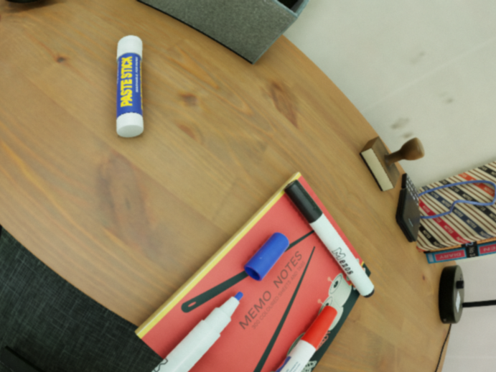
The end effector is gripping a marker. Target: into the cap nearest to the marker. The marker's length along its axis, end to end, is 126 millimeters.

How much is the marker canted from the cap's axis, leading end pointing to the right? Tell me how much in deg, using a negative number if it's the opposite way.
-1
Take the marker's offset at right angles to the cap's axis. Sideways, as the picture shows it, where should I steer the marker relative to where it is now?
Further left
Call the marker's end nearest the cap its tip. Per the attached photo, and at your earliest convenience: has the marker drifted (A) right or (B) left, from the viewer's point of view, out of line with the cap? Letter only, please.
A
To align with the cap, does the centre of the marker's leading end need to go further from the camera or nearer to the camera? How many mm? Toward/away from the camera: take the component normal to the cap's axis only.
1.8 mm further
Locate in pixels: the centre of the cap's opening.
(252, 273)
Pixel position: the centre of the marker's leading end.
(241, 292)
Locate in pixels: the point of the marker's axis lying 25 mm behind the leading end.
(215, 322)
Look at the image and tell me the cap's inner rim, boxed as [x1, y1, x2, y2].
[245, 266, 259, 279]
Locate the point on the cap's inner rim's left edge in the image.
(245, 267)
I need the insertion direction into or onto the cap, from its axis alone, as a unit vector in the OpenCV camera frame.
[0.63, -0.59, 0.50]
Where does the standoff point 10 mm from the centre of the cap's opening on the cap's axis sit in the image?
(242, 284)
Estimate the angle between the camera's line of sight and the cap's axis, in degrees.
68
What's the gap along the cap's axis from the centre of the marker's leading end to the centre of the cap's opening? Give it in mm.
15.5 mm
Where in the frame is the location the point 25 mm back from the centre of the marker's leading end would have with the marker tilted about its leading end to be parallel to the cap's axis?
(214, 322)
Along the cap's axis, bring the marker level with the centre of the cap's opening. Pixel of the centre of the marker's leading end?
(256, 275)
